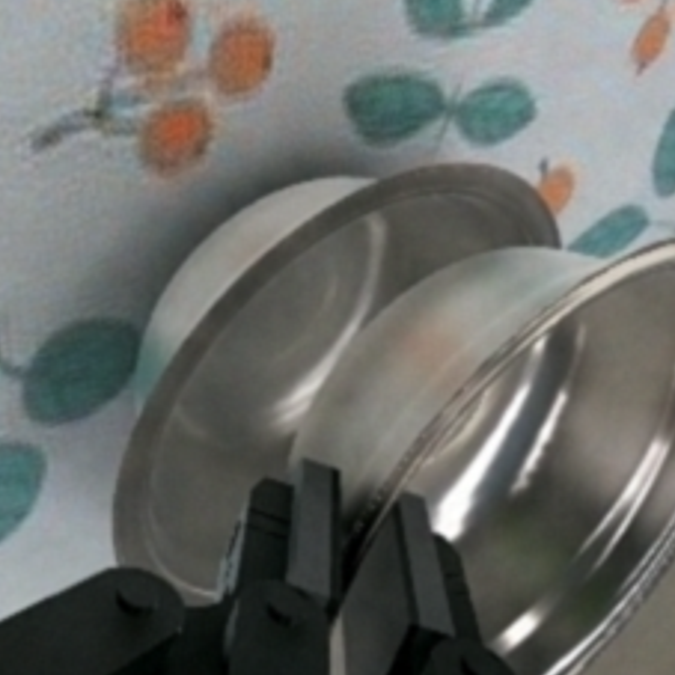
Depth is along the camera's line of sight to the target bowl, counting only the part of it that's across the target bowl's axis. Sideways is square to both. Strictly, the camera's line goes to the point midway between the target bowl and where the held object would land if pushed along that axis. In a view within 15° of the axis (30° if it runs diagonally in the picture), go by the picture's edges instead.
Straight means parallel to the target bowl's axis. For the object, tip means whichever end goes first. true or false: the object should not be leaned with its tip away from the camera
true

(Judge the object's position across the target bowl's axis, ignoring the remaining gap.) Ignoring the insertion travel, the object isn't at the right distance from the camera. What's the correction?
Move it farther from the camera.

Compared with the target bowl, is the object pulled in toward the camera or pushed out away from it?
Pulled in

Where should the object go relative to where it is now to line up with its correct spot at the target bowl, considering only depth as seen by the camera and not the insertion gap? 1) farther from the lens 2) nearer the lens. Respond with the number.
1

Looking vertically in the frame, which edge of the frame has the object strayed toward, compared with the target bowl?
The top edge
